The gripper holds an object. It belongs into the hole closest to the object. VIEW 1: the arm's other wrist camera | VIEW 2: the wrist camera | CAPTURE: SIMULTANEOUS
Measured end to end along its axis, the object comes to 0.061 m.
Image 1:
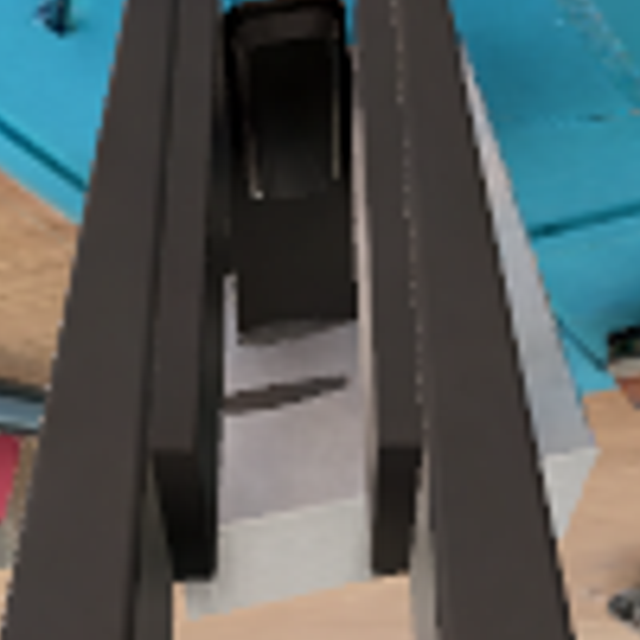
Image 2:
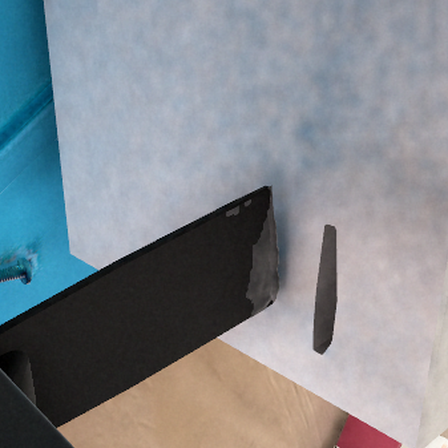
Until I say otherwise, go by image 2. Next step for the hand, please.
Move the object 6.8 mm down in the image and 1.7 mm toward the camera. Then guide it straight in.
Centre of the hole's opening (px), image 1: (281, 395)
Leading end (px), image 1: (302, 335)
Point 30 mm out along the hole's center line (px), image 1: (276, 268)
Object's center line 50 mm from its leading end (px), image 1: (290, 81)
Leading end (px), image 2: (278, 244)
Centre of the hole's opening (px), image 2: (326, 293)
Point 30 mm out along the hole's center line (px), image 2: (102, 433)
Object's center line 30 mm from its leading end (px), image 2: (46, 373)
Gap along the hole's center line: 0.7 mm
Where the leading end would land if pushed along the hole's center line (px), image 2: (282, 242)
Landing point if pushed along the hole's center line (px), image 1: (302, 338)
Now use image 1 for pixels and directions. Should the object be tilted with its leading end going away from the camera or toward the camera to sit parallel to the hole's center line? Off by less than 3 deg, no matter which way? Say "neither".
neither
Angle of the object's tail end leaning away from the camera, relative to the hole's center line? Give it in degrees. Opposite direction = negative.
1
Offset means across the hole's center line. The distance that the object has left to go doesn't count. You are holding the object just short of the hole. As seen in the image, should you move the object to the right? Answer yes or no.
No
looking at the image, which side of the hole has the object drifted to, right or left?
right
